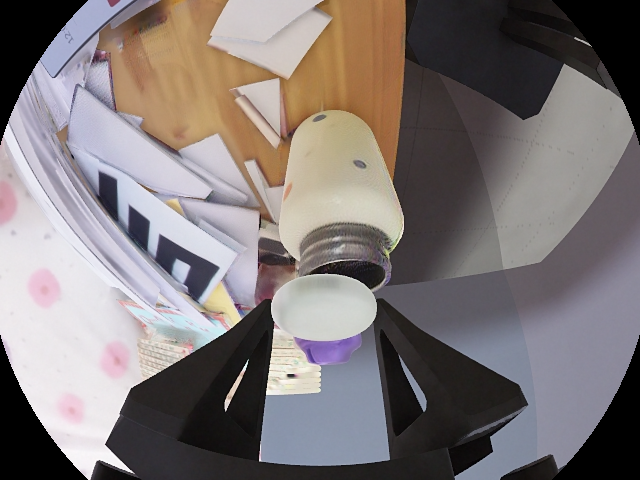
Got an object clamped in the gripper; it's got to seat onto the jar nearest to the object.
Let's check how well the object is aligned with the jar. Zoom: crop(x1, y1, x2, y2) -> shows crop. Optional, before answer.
crop(180, 190, 410, 420)
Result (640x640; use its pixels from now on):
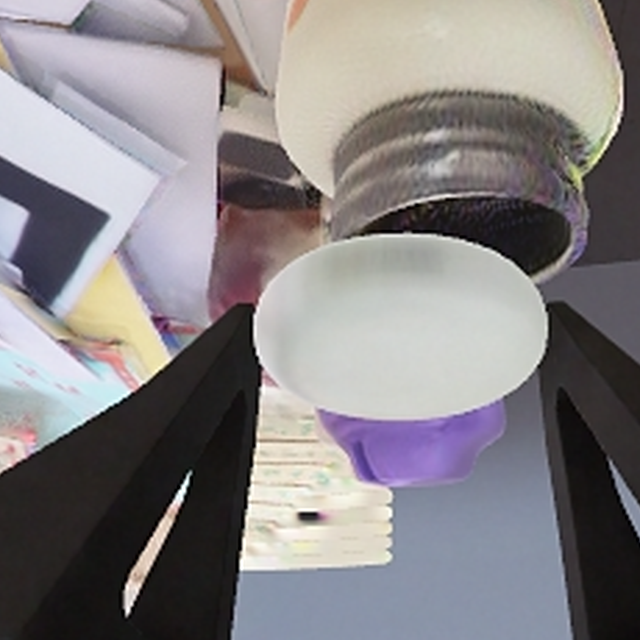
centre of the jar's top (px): [462, 255]
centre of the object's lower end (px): [400, 303]
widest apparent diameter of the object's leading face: 254 px
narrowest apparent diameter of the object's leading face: 133 px
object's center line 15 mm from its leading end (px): [401, 379]
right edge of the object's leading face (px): [527, 295]
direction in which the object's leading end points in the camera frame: [0.00, -0.70, 0.72]
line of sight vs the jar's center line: 64°
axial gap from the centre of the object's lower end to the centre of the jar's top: 9.6 mm
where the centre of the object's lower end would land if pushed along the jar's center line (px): [399, 255]
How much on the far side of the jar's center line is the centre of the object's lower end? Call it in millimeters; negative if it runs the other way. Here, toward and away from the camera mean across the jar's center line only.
-1.2
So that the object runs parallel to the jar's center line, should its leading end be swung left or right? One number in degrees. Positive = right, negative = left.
0
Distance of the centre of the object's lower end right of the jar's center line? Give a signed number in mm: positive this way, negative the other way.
-11.8
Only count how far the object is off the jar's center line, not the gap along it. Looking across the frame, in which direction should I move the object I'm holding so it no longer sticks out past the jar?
To the right.
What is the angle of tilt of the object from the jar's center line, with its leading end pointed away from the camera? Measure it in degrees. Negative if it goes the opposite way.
10
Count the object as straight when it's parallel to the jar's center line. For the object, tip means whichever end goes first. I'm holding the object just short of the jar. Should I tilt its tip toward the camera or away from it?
Toward the camera.
